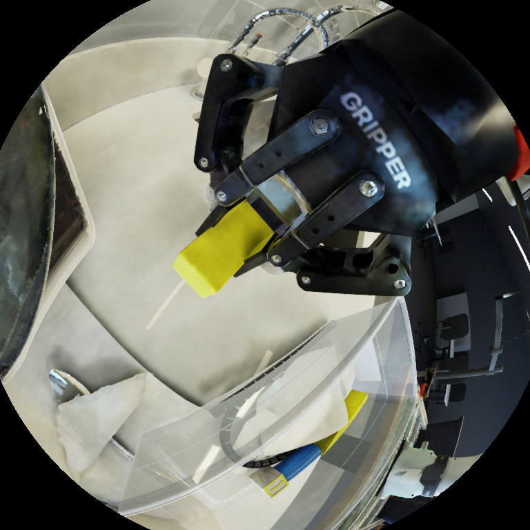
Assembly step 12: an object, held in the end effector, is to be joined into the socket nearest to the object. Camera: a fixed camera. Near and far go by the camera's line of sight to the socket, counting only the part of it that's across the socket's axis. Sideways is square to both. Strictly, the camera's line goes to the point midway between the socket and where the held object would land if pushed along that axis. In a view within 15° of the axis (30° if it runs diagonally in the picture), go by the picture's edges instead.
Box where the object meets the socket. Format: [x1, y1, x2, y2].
[180, 190, 330, 340]
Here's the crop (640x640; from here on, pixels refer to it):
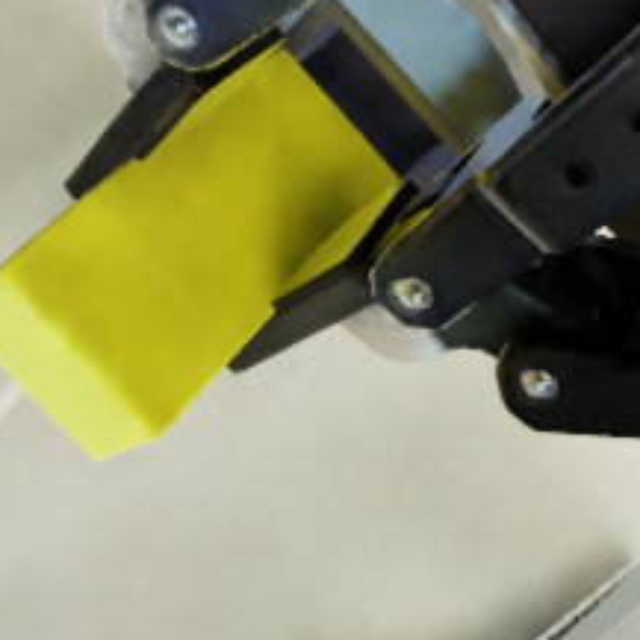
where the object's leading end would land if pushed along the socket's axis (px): [312, 135]
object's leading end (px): [299, 146]
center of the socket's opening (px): [345, 129]
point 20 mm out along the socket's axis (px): [276, 193]
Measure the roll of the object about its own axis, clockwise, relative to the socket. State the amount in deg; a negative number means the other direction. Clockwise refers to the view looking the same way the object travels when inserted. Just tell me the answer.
0.8
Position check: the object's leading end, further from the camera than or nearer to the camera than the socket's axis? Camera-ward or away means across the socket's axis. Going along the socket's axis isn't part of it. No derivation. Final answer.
further
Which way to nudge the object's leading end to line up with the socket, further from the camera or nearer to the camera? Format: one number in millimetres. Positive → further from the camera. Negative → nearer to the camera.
-7.3
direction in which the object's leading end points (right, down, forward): [0.52, -0.64, 0.57]
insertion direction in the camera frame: [0.52, -0.64, 0.57]
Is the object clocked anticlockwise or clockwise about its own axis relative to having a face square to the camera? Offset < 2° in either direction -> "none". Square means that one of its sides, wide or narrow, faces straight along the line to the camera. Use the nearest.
none
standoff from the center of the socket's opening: 4.1 mm
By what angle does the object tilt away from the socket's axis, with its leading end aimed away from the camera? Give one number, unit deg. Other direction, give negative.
0.2
